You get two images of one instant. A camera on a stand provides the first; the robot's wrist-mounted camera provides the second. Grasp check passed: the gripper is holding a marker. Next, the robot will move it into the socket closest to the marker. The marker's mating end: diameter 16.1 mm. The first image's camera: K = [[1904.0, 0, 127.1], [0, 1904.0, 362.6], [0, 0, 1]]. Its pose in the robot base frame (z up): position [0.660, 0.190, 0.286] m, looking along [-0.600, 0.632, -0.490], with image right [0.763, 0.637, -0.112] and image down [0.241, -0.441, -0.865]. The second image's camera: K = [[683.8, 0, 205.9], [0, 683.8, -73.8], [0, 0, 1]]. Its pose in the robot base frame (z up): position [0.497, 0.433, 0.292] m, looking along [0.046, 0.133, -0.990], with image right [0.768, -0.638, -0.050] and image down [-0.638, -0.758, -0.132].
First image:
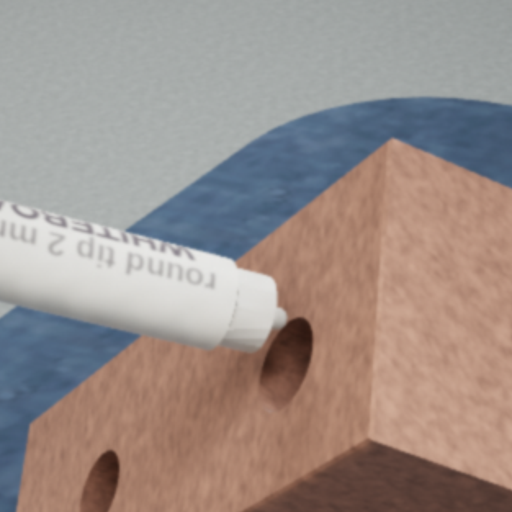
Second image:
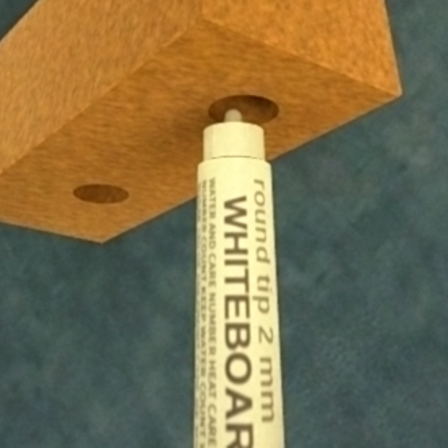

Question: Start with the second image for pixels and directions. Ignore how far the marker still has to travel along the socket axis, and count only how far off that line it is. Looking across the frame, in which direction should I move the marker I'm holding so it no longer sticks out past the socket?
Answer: To the right.

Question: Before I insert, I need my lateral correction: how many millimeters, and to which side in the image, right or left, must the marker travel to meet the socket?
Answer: 2.4 mm, right

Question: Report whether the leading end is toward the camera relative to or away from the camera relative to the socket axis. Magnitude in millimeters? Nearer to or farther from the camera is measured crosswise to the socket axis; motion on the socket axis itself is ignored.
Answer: toward, 6.6 mm

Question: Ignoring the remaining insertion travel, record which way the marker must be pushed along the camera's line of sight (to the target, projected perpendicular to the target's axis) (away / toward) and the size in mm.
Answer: Away, 6.6 mm

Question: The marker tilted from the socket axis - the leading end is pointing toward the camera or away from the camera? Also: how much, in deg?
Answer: toward, 7°

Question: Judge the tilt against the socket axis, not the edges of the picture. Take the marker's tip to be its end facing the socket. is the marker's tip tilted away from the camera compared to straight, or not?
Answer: no

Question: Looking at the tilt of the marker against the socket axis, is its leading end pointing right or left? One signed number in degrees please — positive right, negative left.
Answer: 0
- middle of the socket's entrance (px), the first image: (285, 364)
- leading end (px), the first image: (286, 321)
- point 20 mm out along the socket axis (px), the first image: (185, 328)
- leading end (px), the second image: (233, 109)
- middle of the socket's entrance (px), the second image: (243, 111)
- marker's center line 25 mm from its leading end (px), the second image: (235, 225)
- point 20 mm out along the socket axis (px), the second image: (245, 195)
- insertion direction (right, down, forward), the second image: [0.01, -0.76, 0.65]
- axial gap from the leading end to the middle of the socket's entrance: 2.8 mm
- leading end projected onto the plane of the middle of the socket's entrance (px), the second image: (232, 98)
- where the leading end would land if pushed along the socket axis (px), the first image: (299, 326)

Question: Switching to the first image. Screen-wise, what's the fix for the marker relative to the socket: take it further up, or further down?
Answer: Take it further down on the screen.

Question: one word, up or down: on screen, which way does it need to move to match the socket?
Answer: down

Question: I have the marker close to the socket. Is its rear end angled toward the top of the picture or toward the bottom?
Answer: Bottom

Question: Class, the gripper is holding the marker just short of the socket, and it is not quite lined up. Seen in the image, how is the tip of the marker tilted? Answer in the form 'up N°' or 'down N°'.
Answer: up 6°
